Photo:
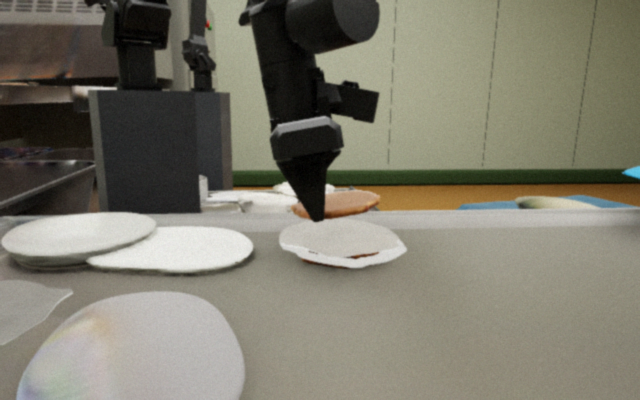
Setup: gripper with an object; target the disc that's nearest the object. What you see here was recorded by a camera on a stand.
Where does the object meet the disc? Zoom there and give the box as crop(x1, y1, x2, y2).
crop(230, 140, 440, 350)
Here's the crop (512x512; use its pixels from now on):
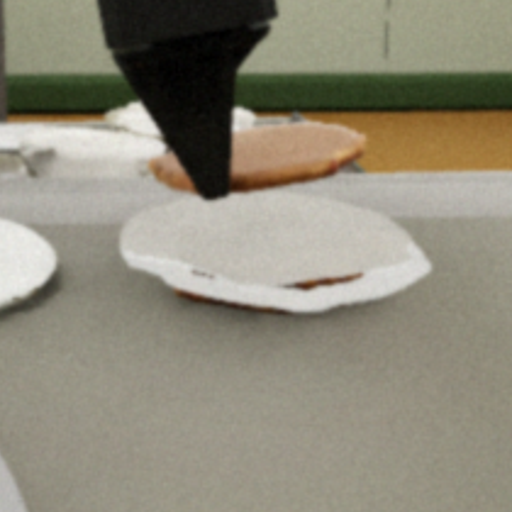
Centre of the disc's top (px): [266, 230]
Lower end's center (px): [256, 164]
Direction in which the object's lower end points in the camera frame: [0.16, 0.96, 0.23]
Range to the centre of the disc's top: 48.8 cm
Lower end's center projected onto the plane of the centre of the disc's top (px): [254, 225]
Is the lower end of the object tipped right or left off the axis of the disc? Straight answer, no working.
Right
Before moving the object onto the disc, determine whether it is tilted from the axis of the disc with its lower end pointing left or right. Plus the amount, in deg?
Right, 9.8°
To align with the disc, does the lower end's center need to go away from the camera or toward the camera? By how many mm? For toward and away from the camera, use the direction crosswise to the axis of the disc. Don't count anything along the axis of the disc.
Can't tell exactly from this view: probably between 16.0 mm toward and 1.0 mm toward. A closer look or another angle would help.
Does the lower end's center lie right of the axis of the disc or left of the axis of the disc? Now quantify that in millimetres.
Left, 5.0 mm
